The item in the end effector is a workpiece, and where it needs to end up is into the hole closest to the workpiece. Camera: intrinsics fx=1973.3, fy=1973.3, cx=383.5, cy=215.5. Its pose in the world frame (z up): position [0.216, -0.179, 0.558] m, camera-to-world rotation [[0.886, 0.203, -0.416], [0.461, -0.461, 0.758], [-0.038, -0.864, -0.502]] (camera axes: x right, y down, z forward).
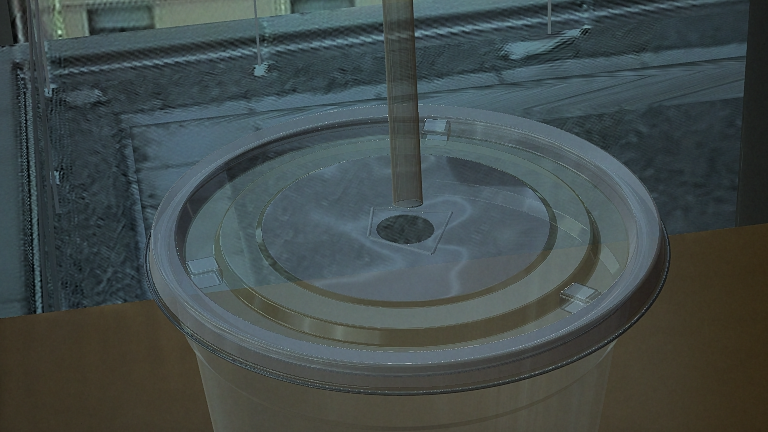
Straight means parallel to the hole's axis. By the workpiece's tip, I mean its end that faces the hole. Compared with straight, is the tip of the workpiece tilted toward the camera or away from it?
The tip is tilted 14° toward the camera.
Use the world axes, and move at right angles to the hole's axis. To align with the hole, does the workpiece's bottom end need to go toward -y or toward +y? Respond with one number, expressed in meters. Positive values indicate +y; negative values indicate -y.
-0.0032
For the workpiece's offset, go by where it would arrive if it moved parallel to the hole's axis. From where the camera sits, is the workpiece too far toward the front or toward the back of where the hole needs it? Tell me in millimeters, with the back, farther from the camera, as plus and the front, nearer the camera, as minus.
+4.0 mm
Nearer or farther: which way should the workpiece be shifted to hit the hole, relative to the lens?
Nearer
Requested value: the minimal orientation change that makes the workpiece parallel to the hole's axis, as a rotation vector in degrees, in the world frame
[12, 7, 0]
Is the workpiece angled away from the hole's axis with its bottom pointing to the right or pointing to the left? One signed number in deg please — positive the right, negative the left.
1
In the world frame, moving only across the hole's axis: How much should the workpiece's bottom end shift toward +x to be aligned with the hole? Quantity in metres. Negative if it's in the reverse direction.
0.0027
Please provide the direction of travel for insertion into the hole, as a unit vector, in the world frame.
[0.00, 0.00, -1.00]
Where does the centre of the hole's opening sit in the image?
x=413, y=226
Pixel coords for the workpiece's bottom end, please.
x=407, y=204
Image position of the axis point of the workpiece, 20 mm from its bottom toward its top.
x=402, y=104
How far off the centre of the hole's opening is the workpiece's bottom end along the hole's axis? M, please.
0.0028 m
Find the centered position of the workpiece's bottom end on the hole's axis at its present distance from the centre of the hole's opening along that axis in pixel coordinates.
x=412, y=214
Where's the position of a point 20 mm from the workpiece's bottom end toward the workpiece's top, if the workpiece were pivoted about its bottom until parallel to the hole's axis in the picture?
x=404, y=112
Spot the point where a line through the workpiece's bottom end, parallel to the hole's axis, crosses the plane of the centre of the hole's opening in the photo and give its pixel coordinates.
x=408, y=216
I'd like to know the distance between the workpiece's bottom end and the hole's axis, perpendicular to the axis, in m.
0.0041
